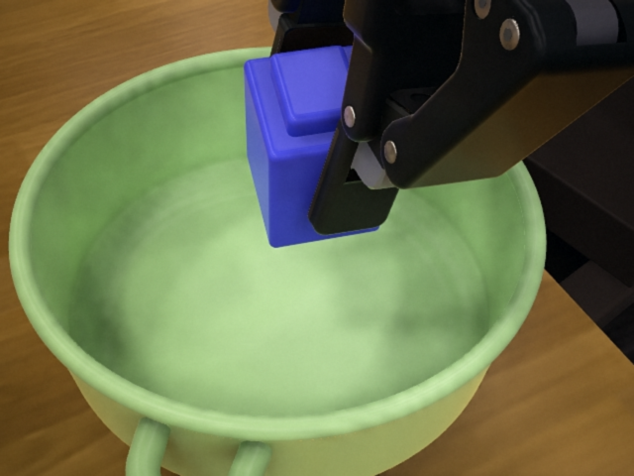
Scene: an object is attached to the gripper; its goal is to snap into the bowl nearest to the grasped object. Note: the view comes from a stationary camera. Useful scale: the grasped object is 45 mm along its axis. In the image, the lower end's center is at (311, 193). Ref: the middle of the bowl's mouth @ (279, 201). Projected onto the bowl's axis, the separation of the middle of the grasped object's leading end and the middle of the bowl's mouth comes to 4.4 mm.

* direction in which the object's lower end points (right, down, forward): [-0.04, 0.59, 0.81]
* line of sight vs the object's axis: 39°
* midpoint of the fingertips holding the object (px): (317, 174)

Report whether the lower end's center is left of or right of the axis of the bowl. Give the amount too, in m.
0.0094 m right

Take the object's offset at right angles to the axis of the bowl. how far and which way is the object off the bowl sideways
9.4 mm right

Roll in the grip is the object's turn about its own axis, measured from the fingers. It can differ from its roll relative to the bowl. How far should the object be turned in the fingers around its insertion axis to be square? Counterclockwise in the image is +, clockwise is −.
9°

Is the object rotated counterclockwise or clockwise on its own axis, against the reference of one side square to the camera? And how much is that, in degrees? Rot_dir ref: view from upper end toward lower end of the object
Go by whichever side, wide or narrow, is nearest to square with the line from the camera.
15° counterclockwise

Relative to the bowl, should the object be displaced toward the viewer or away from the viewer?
Away from the viewer

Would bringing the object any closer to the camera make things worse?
Yes

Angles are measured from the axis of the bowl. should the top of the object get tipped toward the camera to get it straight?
no
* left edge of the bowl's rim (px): (29, 198)
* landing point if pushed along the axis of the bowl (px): (311, 203)
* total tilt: 7°
